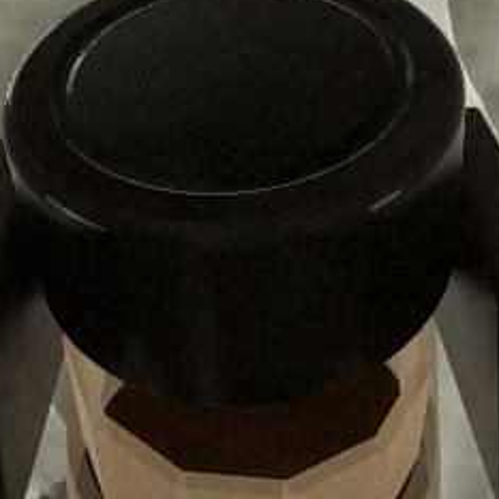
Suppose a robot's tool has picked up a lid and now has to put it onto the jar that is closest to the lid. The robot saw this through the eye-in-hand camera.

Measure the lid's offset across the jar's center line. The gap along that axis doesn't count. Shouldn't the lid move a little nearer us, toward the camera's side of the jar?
Yes
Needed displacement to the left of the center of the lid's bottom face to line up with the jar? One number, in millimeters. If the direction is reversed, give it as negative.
-0.5
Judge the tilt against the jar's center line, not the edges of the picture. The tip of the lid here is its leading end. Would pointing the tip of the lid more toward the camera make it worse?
Yes
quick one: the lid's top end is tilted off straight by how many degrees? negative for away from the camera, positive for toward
-3.4°
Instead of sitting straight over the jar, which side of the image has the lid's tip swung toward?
Right
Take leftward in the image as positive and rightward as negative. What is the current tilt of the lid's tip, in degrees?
-3.9°
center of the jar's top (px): (249, 308)
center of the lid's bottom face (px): (244, 221)
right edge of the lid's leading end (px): (452, 212)
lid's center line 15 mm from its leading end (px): (233, 110)
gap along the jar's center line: 5.2 mm
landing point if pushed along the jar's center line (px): (244, 253)
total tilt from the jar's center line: 5.1 degrees
